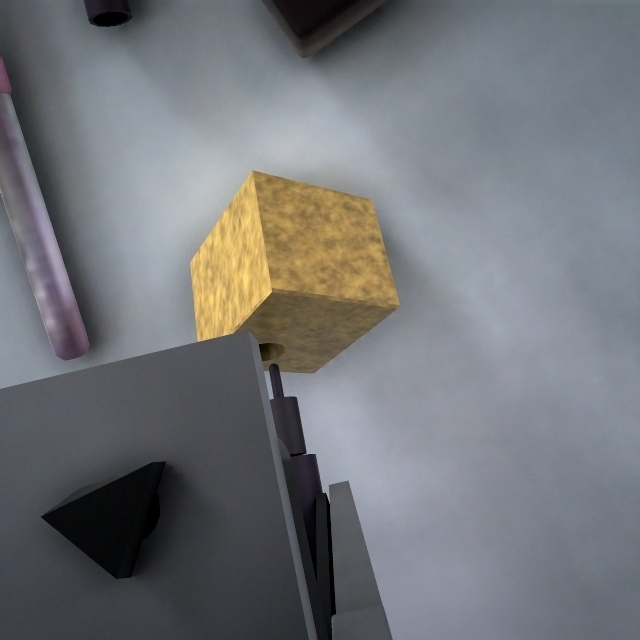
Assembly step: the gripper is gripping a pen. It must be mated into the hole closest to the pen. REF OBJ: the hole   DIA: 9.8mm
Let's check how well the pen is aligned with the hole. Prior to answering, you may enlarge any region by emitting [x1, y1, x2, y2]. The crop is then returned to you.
[190, 330, 350, 490]
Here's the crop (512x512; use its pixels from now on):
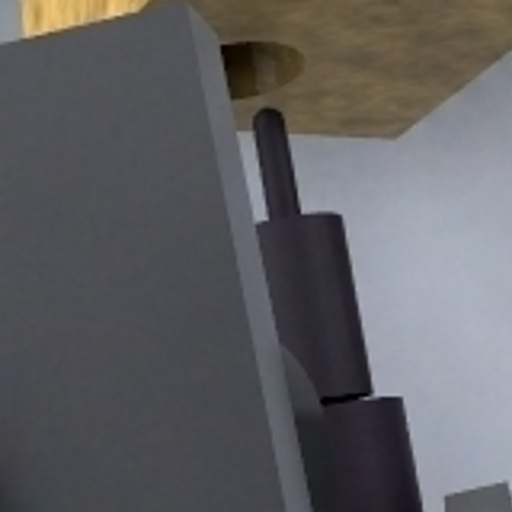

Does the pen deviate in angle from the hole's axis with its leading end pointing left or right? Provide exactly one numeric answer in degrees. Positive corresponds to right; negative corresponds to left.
-1.0

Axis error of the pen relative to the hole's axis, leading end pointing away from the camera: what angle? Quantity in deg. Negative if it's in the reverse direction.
-8.7

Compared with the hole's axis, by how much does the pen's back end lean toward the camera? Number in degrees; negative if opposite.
-8.7

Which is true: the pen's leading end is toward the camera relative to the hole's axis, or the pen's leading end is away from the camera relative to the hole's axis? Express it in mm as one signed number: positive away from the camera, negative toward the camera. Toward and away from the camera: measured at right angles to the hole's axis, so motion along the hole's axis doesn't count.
0
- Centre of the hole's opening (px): [234, 72]
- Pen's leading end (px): [266, 107]
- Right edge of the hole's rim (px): [306, 61]
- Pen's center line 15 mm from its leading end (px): [303, 327]
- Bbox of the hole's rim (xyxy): [163, 41, 305, 101]
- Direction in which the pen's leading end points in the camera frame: [-0.19, -0.94, 0.28]
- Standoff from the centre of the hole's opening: 3 mm
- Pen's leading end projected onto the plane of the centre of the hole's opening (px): [260, 69]
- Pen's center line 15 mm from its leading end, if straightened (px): [298, 321]
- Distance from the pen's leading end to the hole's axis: 2 mm
